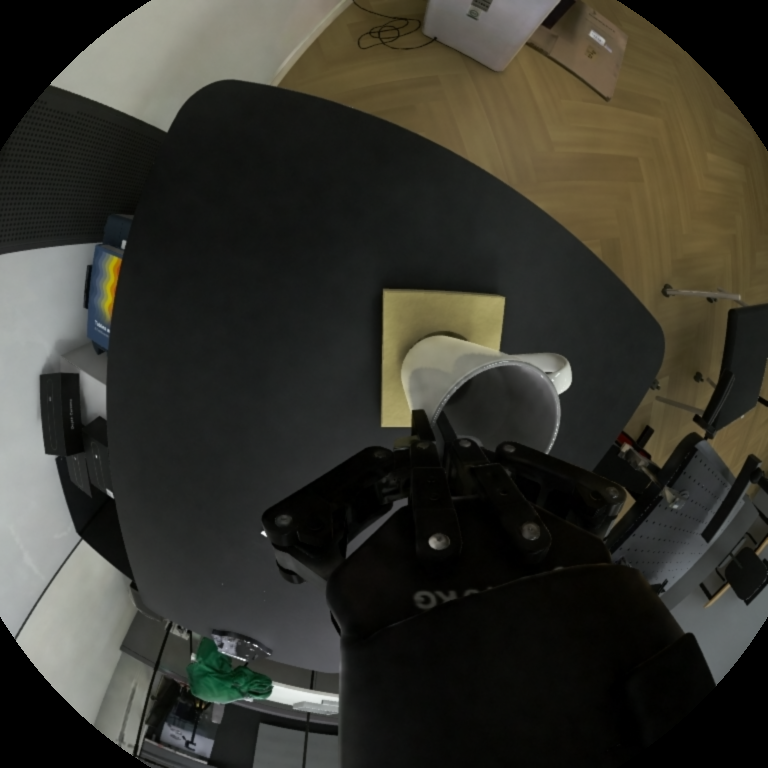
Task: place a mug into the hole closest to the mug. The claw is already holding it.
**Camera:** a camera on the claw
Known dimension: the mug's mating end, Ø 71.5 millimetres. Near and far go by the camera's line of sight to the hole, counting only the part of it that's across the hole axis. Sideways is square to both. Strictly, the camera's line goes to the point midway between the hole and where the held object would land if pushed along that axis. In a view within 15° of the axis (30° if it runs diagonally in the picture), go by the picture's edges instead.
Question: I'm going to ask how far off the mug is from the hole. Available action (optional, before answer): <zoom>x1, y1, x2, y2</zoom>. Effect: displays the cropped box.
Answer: <zoom>330, 280, 570, 520</zoom>
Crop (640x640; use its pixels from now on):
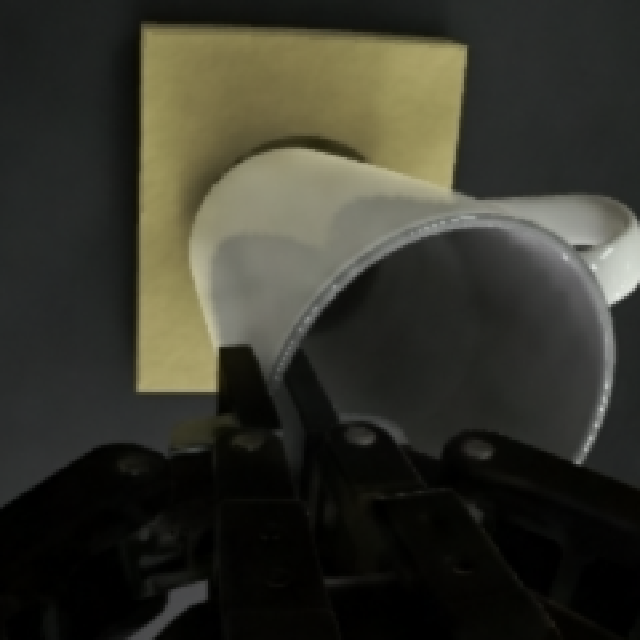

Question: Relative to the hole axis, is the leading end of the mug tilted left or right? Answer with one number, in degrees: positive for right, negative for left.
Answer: -7

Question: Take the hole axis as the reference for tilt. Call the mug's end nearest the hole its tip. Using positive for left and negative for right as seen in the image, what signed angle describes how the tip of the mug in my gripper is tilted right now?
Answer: 7°
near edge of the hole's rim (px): (251, 149)
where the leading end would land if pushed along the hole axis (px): (282, 236)
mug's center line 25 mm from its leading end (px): (308, 267)
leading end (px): (287, 245)
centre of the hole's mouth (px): (299, 236)

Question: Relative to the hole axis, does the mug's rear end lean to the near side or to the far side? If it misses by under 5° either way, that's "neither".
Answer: neither
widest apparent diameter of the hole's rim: 203 px
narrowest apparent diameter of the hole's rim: 188 px
